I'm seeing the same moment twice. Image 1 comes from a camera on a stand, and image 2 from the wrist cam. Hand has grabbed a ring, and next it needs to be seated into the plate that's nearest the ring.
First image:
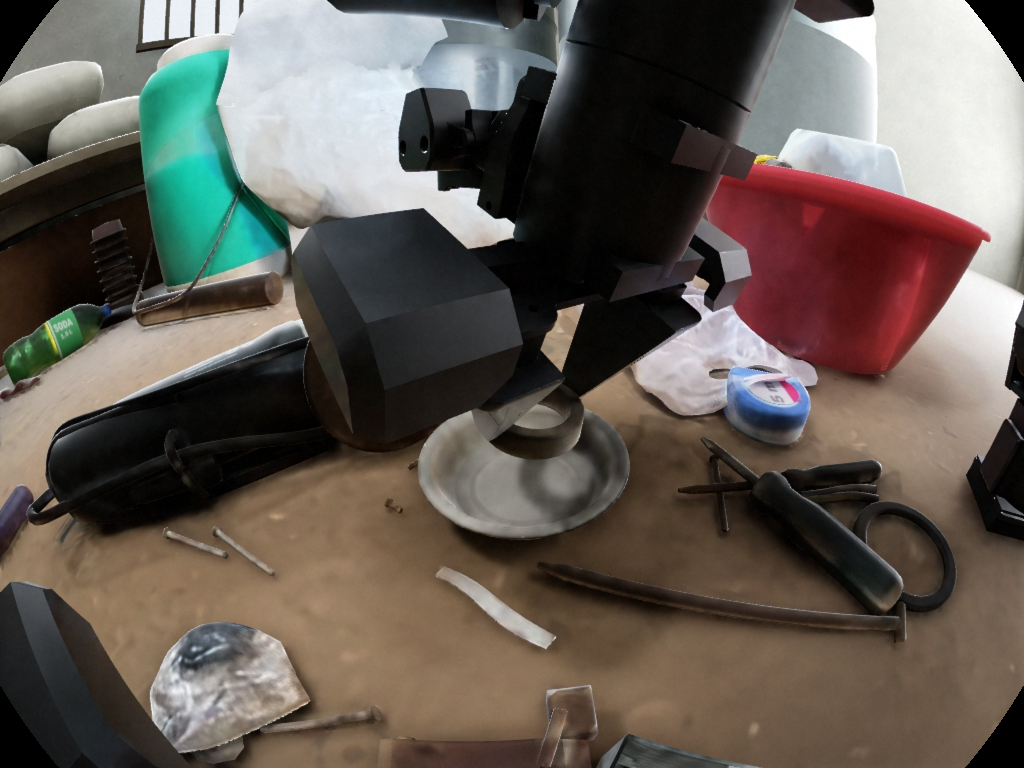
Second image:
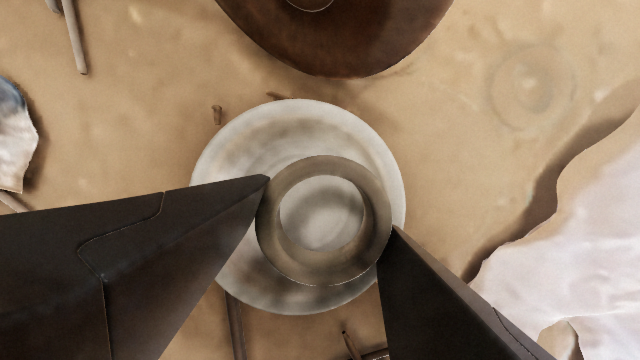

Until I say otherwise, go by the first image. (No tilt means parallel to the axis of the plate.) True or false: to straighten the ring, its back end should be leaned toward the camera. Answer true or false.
false

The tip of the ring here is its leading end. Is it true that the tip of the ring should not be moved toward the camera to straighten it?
No

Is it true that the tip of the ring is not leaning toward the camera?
Yes

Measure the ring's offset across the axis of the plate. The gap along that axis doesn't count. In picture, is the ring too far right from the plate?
Yes

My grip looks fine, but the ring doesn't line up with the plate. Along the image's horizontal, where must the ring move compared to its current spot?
To the left of it.

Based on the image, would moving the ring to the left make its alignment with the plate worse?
No

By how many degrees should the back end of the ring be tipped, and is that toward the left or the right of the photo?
6°, toward the left.

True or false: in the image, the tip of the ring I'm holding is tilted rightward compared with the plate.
False

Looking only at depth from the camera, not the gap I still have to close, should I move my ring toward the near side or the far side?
Toward the near side.

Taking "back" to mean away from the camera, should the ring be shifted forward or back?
forward
